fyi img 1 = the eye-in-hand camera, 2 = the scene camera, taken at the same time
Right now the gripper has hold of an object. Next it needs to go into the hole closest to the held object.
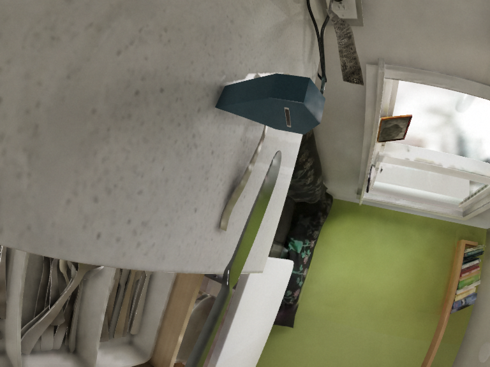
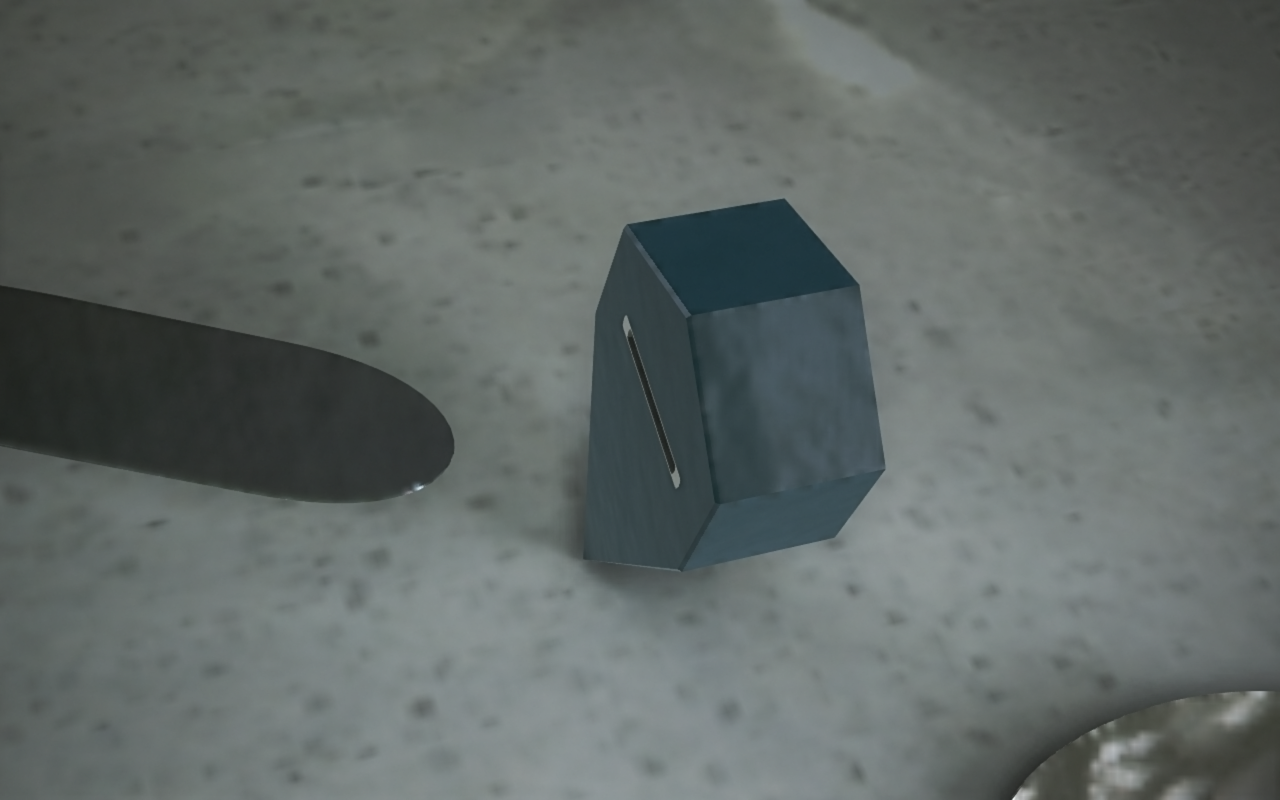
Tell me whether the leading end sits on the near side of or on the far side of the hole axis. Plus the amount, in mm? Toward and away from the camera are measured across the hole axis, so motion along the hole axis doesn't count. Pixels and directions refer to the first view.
2.3 mm to the far side
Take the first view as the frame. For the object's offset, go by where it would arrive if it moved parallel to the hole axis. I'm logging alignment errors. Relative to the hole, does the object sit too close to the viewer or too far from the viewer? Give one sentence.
It sits too far from the viewer.
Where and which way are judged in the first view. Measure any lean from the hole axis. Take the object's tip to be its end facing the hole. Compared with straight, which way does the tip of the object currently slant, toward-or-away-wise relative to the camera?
Away from the camera
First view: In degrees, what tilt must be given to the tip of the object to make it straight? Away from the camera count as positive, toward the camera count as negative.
-23.6°
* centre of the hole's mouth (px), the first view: (287, 117)
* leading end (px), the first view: (280, 154)
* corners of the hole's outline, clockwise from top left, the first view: (284, 108), (288, 109), (290, 125), (287, 125)
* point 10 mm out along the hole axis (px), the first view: (284, 128)
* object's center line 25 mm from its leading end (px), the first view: (271, 178)
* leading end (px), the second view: (453, 452)
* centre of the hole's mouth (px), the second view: (650, 400)
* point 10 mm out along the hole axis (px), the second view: (583, 413)
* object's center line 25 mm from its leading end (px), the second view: (269, 415)
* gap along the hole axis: 29.6 mm
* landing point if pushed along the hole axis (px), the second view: (659, 412)
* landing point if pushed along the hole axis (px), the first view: (290, 120)
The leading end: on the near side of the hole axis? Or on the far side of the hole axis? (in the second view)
near side
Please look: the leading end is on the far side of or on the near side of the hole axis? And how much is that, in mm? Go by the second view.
2.9 mm to the near side
